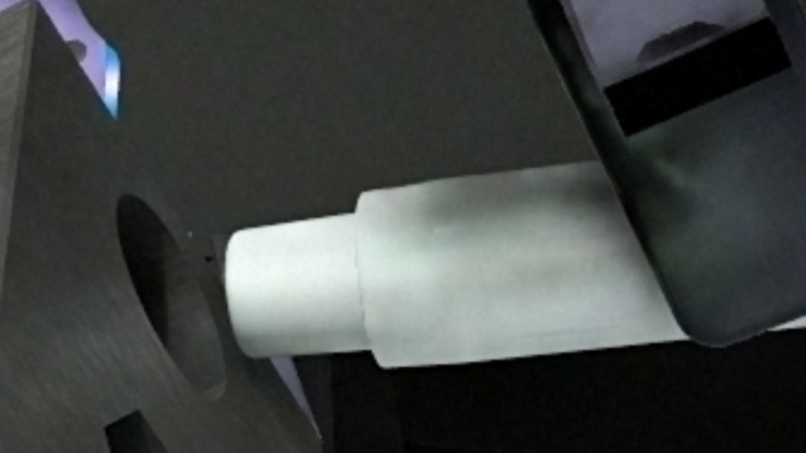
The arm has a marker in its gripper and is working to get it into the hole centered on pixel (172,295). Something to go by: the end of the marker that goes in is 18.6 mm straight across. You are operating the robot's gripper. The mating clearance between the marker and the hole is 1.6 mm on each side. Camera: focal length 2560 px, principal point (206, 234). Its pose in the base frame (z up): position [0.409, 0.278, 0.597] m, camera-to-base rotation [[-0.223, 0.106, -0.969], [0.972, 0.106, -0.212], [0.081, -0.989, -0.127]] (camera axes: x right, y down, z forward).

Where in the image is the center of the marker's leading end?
(238, 295)
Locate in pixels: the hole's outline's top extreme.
(124, 193)
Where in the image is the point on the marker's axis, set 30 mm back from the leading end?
(530, 261)
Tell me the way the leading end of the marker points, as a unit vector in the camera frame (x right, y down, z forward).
[-0.97, 0.12, 0.23]
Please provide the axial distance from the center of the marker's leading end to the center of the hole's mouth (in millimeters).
2.2 mm
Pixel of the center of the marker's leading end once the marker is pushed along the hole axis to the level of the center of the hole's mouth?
(219, 304)
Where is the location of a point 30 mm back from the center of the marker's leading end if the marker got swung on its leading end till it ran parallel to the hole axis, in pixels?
(504, 172)
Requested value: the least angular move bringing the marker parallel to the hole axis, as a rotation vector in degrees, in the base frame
[18, 0, 0]
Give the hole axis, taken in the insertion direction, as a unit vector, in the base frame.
[0.00, -0.86, -0.51]
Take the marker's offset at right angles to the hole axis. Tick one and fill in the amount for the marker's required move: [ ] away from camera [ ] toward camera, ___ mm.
Toward camera, 15.1 mm
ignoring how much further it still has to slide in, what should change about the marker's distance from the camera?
make it closer
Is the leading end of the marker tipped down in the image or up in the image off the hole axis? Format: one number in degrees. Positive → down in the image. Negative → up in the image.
-18
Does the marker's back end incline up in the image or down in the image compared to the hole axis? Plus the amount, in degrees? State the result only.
down, 18 degrees
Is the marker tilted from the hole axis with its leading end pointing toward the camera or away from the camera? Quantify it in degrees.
toward, 1 degree
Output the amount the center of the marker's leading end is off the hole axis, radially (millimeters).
15.3 mm
